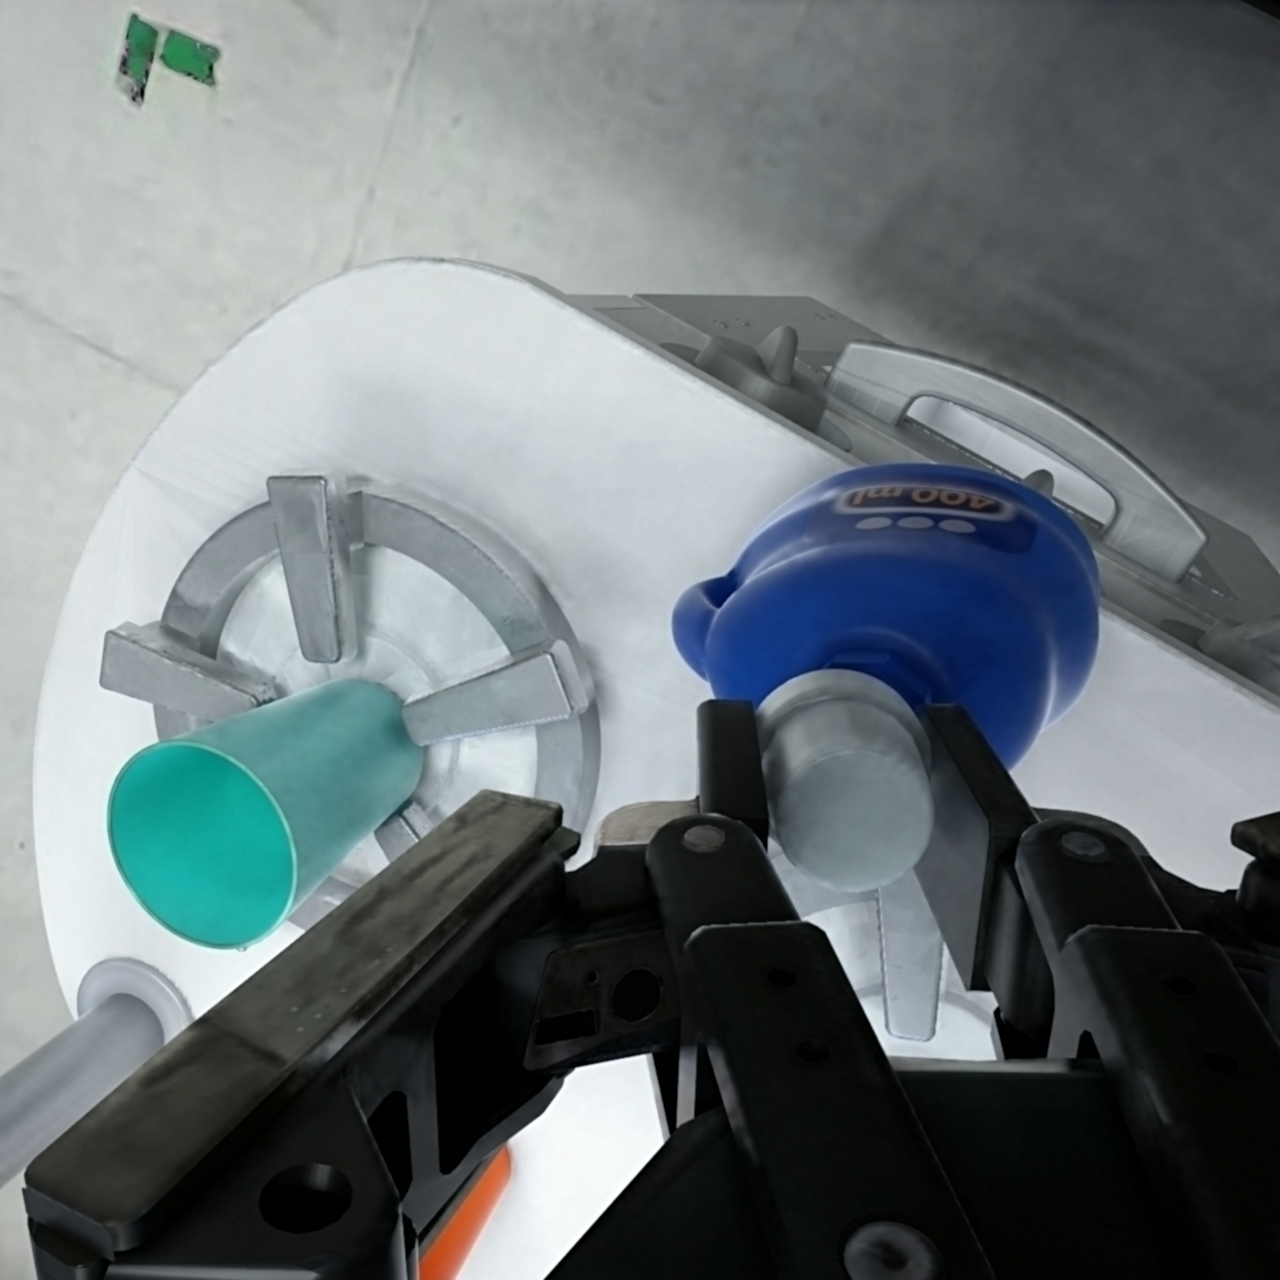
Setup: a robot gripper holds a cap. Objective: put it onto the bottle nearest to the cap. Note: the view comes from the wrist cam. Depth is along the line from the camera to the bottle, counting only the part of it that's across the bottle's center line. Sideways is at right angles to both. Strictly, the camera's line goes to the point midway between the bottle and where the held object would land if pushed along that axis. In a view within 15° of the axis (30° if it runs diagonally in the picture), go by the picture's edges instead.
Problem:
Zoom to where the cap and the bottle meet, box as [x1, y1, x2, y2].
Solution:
[710, 590, 1000, 880]
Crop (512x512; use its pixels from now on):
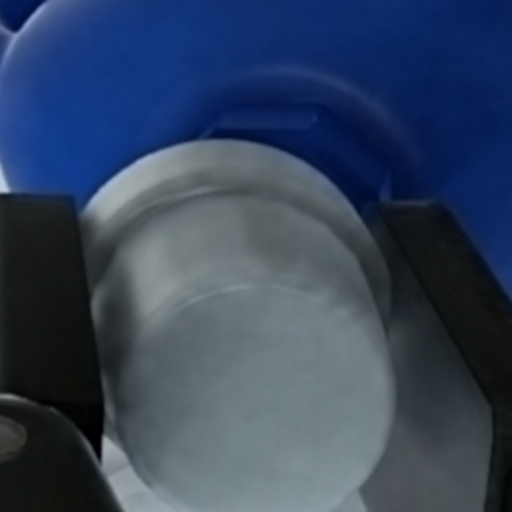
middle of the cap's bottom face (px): [215, 292]
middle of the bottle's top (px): [267, 235]
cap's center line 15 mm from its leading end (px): [239, 361]
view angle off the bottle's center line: 20°
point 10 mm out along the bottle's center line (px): [248, 275]
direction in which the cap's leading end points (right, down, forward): [0.04, -0.24, 0.97]

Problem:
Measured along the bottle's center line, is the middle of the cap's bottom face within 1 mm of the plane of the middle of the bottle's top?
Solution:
no
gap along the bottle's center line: 12.9 mm
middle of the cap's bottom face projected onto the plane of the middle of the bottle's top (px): [241, 240]
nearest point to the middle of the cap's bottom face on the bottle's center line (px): [243, 287]

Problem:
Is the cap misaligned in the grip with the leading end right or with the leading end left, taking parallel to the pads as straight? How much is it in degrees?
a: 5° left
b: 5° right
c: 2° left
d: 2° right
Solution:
d

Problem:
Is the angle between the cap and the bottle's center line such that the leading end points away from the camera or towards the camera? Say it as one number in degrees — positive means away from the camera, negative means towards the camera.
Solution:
8

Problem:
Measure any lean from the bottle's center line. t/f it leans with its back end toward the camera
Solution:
true

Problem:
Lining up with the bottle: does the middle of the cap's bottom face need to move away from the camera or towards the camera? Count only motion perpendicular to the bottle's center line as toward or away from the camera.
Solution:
towards
